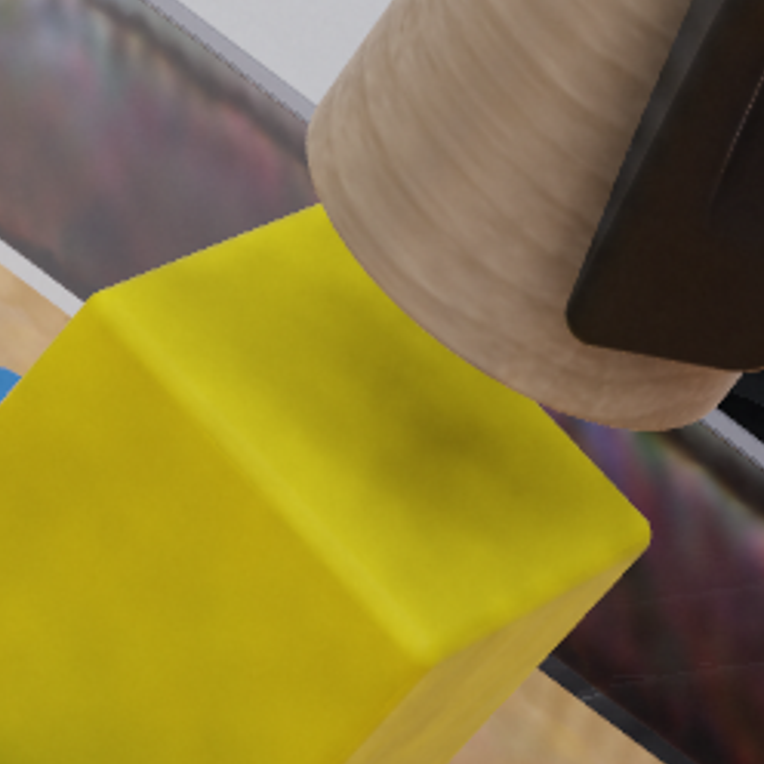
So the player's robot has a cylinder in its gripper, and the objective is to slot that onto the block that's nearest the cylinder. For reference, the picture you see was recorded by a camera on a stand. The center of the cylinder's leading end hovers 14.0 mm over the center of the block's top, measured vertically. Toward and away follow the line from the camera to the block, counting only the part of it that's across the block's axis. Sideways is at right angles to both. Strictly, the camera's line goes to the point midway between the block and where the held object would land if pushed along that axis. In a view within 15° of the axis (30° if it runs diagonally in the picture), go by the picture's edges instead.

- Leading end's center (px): (517, 253)
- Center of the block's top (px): (387, 410)
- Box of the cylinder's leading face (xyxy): [303, 80, 728, 433]
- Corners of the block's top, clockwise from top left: (90, 284), (343, 184), (668, 530), (435, 660)
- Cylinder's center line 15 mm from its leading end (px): (648, 77)
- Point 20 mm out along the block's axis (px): (577, 194)
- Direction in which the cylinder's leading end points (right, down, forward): [-0.49, 0.74, 0.47]
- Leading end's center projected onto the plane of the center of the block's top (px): (385, 403)
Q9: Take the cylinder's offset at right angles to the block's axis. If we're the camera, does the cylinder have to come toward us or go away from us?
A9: toward us
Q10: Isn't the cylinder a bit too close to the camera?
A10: No
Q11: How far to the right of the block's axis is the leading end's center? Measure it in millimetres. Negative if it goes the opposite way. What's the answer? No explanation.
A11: -0.4
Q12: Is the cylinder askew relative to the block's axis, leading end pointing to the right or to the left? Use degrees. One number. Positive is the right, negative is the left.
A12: 4
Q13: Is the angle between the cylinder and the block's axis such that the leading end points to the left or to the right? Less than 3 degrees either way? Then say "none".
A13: Right
